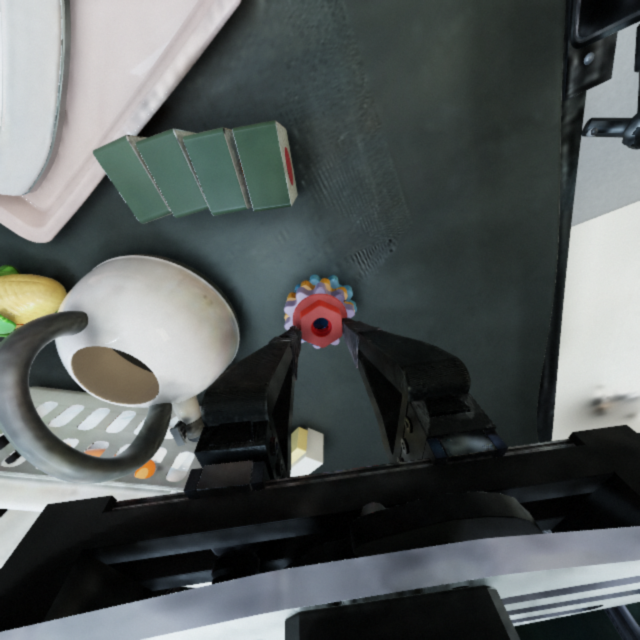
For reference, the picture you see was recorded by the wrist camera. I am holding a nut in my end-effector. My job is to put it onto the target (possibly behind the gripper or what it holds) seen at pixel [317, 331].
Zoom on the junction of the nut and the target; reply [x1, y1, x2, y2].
[250, 240, 380, 370]
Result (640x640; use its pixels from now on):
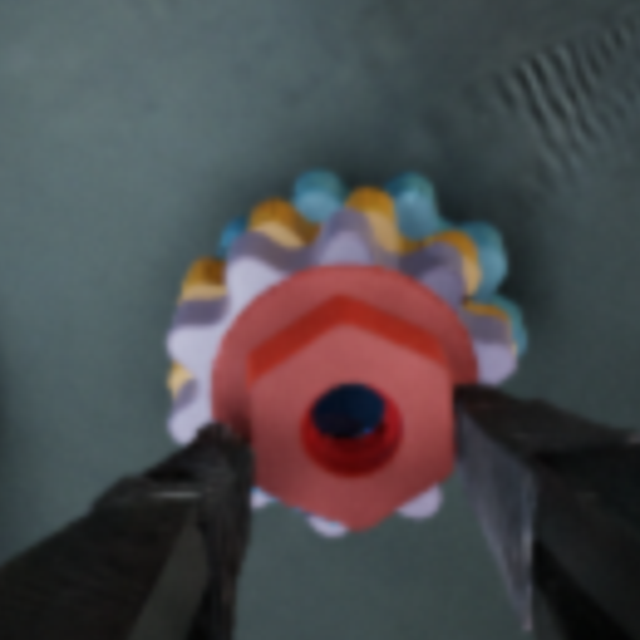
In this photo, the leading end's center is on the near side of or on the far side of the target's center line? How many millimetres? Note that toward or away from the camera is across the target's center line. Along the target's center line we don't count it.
13.8 mm to the near side
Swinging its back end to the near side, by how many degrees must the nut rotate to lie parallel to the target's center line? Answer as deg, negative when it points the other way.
-11
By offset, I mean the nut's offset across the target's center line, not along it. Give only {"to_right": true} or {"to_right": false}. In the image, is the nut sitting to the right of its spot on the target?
{"to_right": true}
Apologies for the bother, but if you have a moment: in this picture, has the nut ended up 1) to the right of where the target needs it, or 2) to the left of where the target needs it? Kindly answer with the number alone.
1
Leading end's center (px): [345, 390]
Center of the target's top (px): [333, 450]
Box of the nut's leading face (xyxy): [210, 261, 478, 509]
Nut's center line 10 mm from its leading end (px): [351, 421]
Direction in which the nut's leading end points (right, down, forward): [-0.07, -0.38, 0.92]
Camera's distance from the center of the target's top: 16.9 cm
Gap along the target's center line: 5.7 mm
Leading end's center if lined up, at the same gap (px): [331, 475]
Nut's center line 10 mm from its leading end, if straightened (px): [343, 435]
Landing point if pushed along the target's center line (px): [346, 367]
